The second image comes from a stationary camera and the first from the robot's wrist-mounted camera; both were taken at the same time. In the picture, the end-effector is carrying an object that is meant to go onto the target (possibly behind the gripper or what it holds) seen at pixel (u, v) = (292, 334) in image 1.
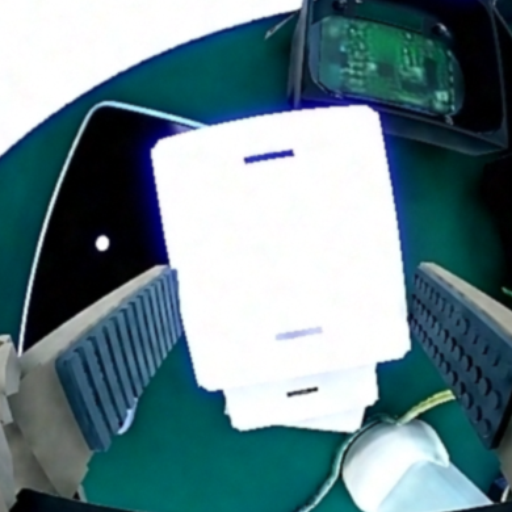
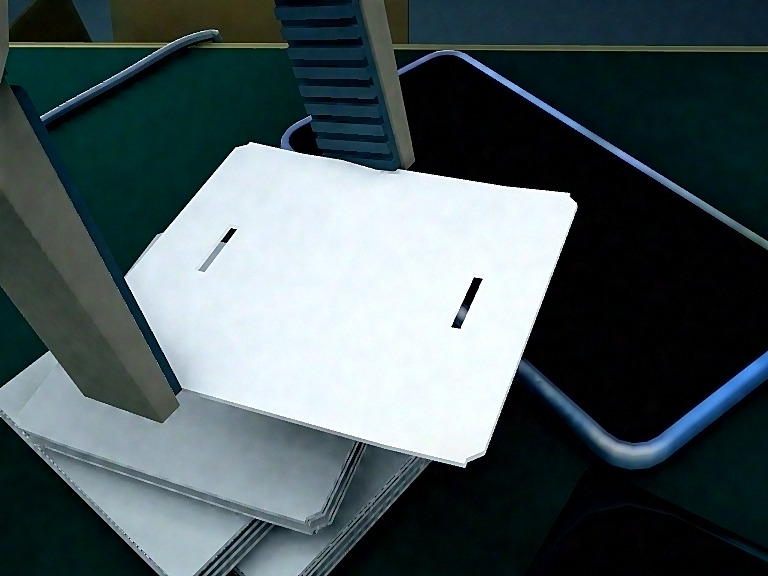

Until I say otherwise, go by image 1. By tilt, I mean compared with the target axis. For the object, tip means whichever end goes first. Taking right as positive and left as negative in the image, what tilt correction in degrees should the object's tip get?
-3°

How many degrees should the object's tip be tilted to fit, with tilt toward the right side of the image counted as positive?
-3°

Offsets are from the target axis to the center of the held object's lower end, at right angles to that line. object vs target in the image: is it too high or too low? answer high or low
high

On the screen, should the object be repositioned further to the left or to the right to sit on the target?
It should be repositioned further to the right.

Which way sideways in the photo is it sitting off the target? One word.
left
